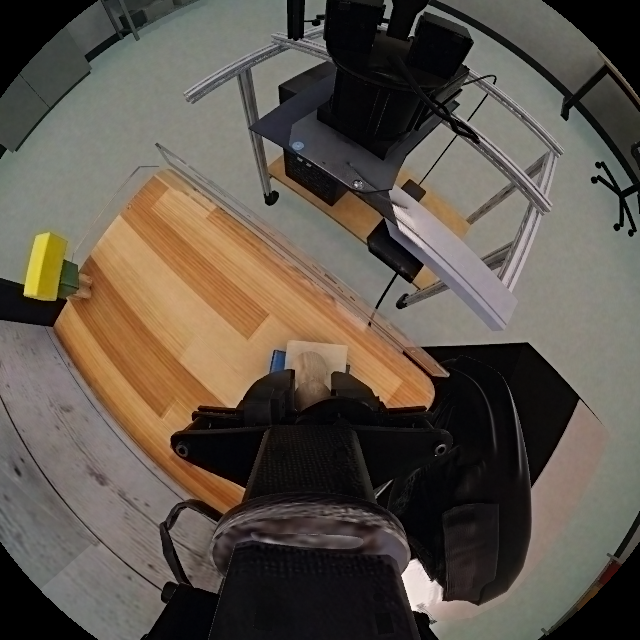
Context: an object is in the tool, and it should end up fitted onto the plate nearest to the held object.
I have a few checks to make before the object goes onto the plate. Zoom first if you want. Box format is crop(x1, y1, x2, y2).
crop(250, 280, 380, 410)
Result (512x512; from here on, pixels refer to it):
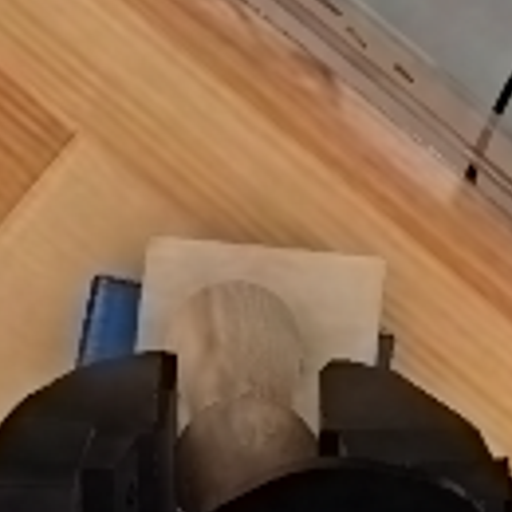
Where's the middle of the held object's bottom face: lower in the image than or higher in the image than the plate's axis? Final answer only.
Higher
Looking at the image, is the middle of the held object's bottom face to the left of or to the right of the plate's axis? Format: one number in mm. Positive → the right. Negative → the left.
-4.4
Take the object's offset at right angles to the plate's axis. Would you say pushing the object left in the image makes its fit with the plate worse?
Yes
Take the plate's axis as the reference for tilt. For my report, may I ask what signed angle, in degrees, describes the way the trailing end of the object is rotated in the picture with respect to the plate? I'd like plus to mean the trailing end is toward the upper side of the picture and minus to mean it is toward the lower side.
-15°
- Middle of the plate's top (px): (255, 360)
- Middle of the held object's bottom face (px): (233, 345)
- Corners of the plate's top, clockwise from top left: (146, 232), (387, 257), (363, 484), (123, 461)
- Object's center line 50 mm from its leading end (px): (247, 471)
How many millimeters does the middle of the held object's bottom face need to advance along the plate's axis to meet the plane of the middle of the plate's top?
Unclear from nearly end-on: roughly 10 to 30 mm. A look from the side would settle it.
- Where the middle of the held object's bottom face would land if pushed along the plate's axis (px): (232, 340)
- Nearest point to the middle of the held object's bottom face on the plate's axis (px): (258, 367)
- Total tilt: 15 deg
